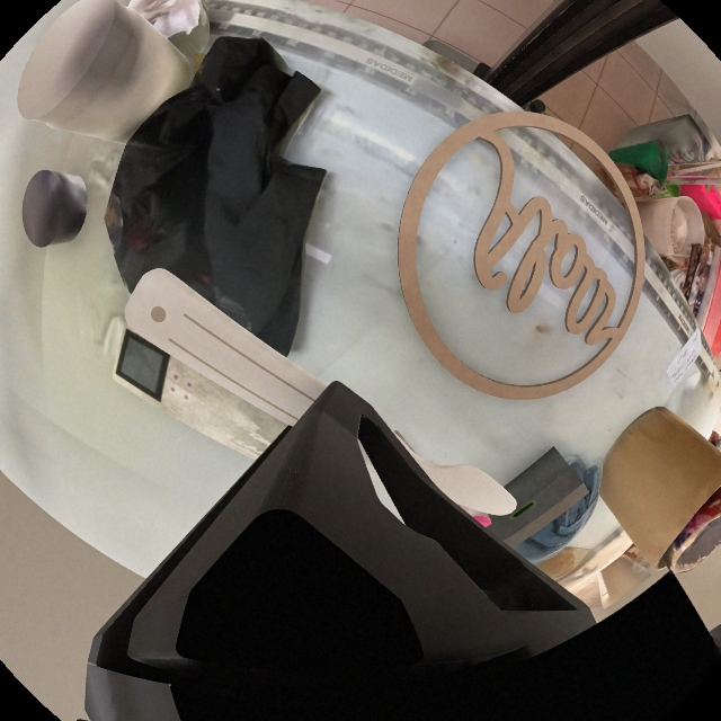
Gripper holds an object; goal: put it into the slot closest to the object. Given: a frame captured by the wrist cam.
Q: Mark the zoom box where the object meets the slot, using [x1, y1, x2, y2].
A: [470, 470, 590, 590]
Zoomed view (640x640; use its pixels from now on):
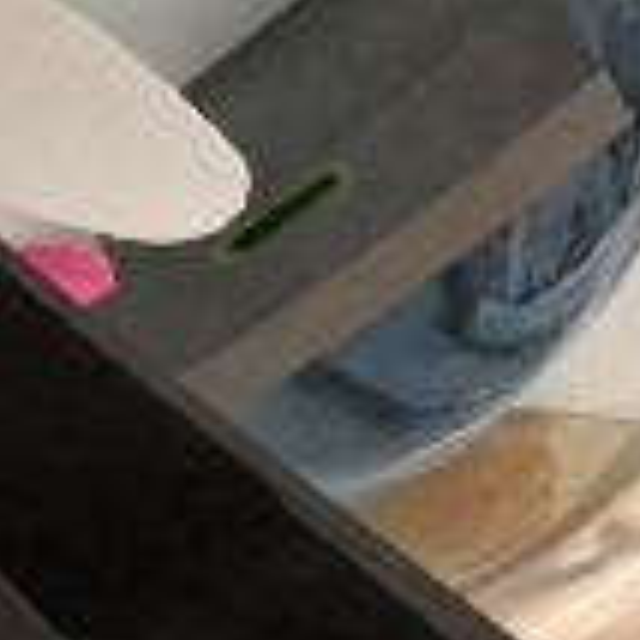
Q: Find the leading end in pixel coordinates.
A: (227,216)
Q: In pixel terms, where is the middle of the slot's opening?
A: (283,214)
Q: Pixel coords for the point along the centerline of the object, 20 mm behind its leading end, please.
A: (156,181)
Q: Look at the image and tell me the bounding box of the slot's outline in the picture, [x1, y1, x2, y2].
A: [226, 171, 339, 256]
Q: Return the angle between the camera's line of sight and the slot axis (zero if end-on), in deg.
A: 23°
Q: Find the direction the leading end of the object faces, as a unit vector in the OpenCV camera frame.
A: [0.70, 0.53, 0.49]
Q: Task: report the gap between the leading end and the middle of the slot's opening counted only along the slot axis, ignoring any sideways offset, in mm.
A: 34 mm
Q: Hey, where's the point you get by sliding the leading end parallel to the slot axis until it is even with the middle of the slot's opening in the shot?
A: (320,271)
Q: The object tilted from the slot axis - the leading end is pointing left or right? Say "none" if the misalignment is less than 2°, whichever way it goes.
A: none
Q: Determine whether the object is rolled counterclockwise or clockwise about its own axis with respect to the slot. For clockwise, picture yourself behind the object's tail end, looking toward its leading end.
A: counterclockwise
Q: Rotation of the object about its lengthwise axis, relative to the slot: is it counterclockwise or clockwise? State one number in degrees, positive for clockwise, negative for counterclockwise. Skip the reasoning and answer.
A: -6
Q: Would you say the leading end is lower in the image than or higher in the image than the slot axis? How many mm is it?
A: lower, 9 mm
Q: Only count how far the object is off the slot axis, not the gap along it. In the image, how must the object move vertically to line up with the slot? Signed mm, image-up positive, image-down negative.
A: +9 mm
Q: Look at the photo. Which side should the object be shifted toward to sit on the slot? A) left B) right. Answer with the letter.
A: A
